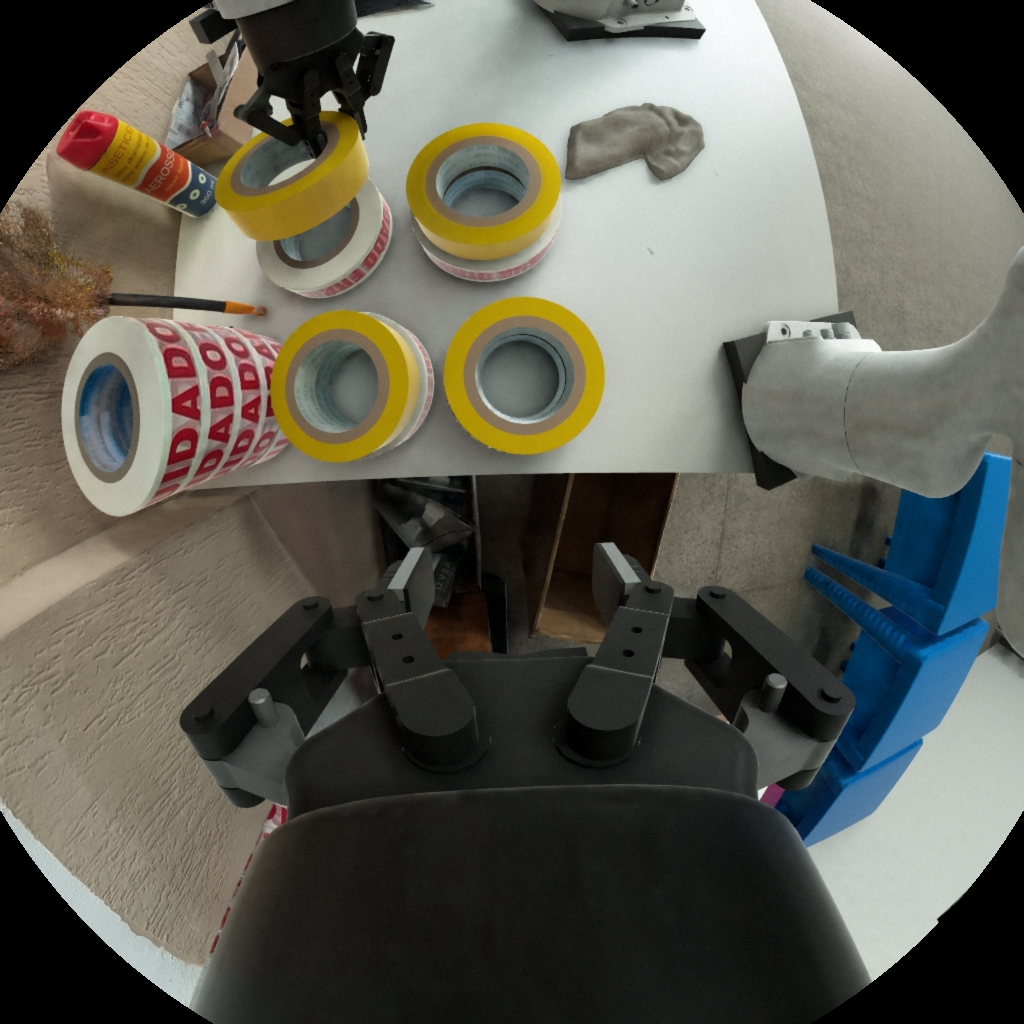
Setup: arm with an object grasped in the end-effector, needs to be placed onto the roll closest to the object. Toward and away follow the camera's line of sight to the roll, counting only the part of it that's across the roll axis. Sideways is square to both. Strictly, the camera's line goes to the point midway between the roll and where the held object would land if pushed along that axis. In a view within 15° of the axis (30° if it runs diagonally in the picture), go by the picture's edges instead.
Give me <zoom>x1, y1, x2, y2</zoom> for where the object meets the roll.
<zoom>200, 100, 470, 370</zoom>
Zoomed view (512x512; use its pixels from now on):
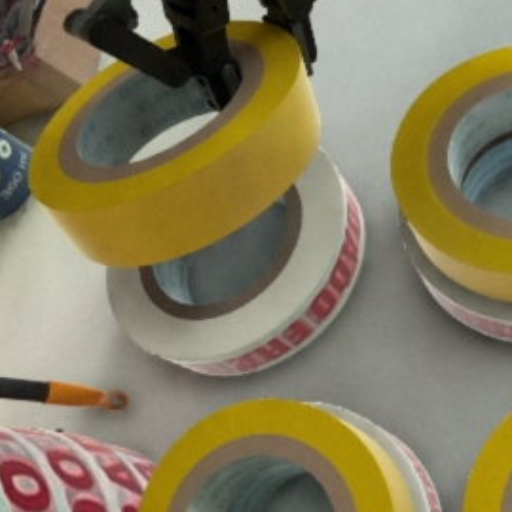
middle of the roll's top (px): (216, 236)

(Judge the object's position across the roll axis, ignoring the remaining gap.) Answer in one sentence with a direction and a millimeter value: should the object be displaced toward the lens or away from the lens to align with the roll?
It should be displaced 10.3 mm toward the lens.

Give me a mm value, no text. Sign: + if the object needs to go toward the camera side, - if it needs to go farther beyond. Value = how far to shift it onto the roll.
10.3

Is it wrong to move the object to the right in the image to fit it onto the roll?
Yes
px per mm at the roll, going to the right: 2.0
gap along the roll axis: 50.3 mm
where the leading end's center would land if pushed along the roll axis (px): (230, 201)

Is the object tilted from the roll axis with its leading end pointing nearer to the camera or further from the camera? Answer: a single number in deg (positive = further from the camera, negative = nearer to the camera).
-11

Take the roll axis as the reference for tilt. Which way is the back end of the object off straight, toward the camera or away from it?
Away from the camera, by 11°.
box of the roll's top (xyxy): [105, 124, 344, 360]
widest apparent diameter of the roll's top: 270 px
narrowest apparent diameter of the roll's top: 197 px
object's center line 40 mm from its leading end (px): (158, 107)
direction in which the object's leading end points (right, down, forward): [-0.06, 0.02, 1.00]
